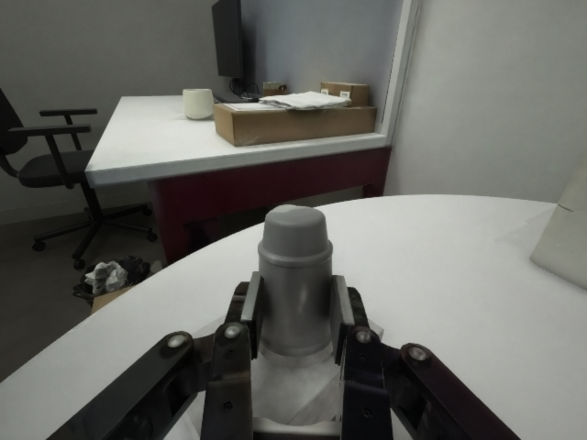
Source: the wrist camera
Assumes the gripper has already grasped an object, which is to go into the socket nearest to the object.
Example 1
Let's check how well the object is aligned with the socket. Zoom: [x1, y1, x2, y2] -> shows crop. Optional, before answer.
[140, 100, 460, 420]
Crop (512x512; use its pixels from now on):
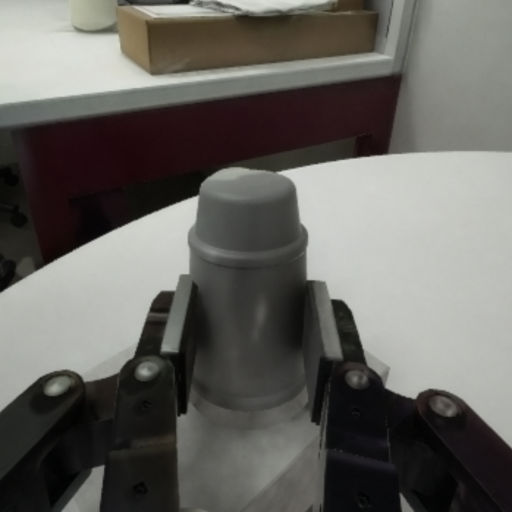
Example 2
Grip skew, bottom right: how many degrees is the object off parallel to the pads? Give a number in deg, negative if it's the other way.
2
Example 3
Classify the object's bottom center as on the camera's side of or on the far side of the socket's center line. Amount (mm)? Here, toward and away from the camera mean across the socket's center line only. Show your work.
Bottom at [247, 364], socket at [247, 365]
Gap along the axis ≈ 5.5 mm
Pushed straight in, it lands at [247, 374]
Its miss has a component of 9.5 px towards the camera
Scale that way ≈ 2.29 px/mm
Offset = 9.5 / 2.29 = 4.1 mm
=> 4.1 mm to the camera's side
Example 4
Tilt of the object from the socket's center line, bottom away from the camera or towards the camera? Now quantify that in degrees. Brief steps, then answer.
Bottom at [247, 364]
50 mm back along its center line: [249, 235]
If it were straight, that would be at [251, 248]
The difference has a component of 14.9 px away from the camera
At about 1.88 px/mm, that's 14.9 / 1.88 = 7.9 mm
Its top leans asin(7.9 / 50) = 9° that way, so its bottom points towards the camera
=> 9 degrees towards
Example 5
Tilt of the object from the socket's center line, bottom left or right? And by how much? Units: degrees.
1 degree right
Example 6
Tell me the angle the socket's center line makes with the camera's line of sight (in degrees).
40
